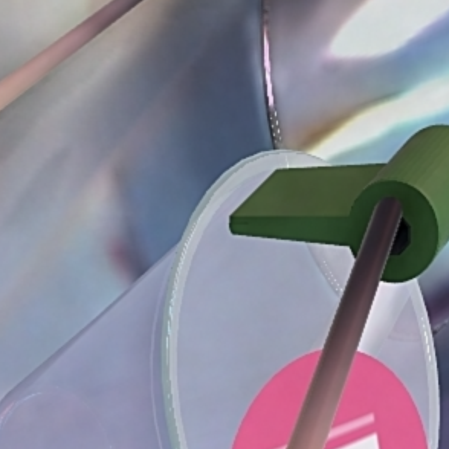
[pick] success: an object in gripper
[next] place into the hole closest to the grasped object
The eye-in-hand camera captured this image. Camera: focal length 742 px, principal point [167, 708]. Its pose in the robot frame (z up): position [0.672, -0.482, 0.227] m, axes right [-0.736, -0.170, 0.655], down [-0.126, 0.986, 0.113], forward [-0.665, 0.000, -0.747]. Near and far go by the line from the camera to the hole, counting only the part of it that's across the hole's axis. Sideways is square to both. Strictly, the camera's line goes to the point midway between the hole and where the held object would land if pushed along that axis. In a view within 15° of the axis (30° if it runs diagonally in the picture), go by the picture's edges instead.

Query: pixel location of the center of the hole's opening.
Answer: [391, 234]
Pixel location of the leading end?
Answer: [388, 210]
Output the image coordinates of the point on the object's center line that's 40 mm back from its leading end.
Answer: [326, 386]
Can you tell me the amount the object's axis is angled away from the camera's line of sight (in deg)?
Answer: 35 deg
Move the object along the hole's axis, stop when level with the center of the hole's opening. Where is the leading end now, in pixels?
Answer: [393, 204]
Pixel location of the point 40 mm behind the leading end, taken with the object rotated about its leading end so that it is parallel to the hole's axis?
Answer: [272, 346]
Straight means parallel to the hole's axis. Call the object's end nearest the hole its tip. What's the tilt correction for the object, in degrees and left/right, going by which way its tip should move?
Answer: 15° right
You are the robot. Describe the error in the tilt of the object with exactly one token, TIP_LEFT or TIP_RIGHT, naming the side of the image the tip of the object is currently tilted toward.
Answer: TIP_LEFT
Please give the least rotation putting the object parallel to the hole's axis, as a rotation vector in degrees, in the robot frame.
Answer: [-6, 4, -13]
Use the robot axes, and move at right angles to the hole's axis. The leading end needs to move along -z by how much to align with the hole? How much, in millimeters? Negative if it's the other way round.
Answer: 2.1
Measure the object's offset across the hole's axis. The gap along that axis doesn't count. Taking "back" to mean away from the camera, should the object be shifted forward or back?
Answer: back
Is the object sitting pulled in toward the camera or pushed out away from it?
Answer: Pulled in toward the camera, 3.7 mm.
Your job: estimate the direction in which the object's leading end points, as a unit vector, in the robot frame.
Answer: [-0.34, -0.93, -0.12]
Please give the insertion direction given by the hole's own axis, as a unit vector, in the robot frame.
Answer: [-0.55, -0.84, 0.00]
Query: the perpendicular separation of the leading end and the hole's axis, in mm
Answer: 4.8 mm
